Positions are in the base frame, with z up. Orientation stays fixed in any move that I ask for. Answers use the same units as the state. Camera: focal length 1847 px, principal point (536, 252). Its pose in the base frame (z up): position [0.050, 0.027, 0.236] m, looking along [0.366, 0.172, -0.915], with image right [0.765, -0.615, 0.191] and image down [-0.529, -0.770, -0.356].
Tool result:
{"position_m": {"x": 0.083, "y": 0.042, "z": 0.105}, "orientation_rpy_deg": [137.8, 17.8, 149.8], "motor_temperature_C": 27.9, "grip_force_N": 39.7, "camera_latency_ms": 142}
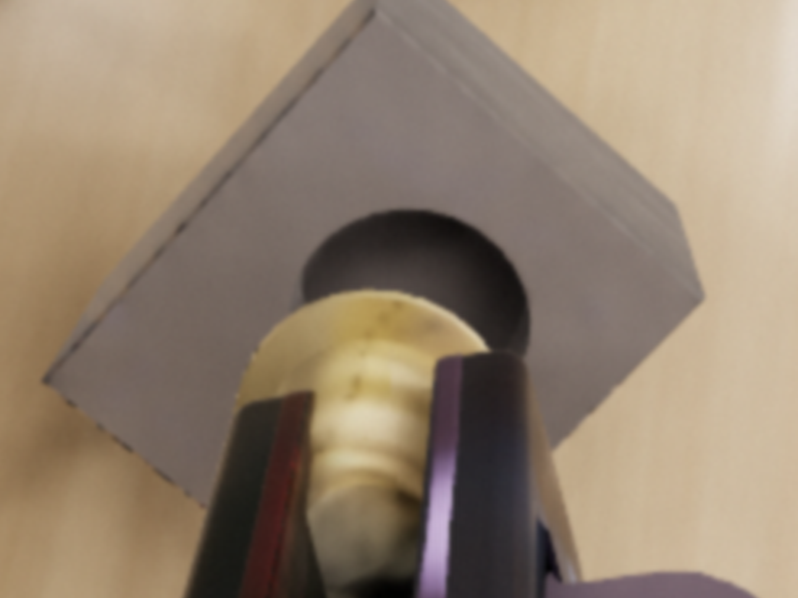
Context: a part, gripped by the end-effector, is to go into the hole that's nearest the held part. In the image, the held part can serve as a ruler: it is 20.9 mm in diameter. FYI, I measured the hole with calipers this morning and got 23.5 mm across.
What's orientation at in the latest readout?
[137.8, 17.8, 149.8]
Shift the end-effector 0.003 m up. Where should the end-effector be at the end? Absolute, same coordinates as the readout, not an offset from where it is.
{"x": 0.083, "y": 0.042, "z": 0.108}
